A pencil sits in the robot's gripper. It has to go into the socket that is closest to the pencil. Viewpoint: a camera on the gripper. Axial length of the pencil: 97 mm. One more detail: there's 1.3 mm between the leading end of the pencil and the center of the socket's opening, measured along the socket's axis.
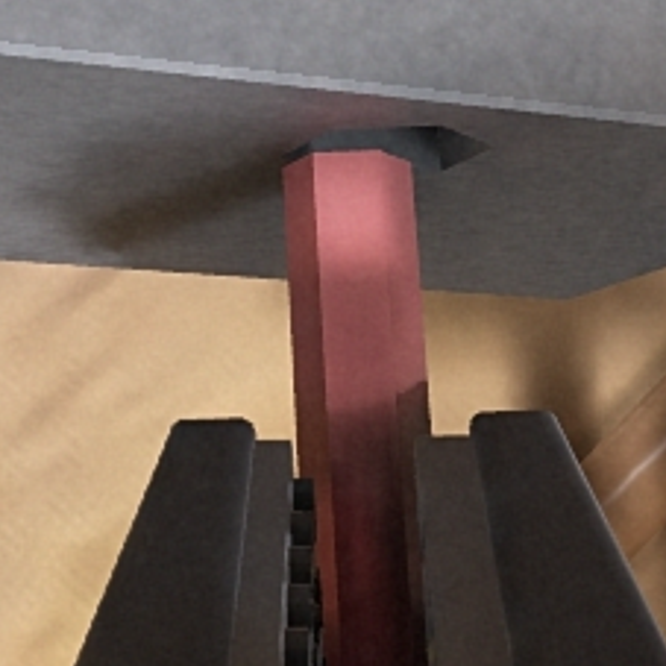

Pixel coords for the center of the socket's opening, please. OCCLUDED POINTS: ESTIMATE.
[387, 151]
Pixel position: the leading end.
[346, 165]
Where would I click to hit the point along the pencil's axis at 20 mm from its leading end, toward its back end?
[369, 524]
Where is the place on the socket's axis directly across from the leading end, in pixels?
[389, 172]
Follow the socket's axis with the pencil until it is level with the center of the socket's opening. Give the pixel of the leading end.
[344, 144]
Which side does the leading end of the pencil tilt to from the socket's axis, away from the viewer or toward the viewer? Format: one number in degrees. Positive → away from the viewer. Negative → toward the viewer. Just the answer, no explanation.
-1
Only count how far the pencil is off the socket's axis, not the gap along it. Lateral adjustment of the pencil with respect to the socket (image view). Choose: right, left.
Right
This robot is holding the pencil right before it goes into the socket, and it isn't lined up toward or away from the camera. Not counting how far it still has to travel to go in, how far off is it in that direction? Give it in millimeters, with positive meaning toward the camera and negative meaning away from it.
+2 mm
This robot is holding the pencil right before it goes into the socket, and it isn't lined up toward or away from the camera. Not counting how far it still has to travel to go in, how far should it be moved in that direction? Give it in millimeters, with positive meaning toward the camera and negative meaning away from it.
-2 mm
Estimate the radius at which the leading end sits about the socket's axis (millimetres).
3 mm
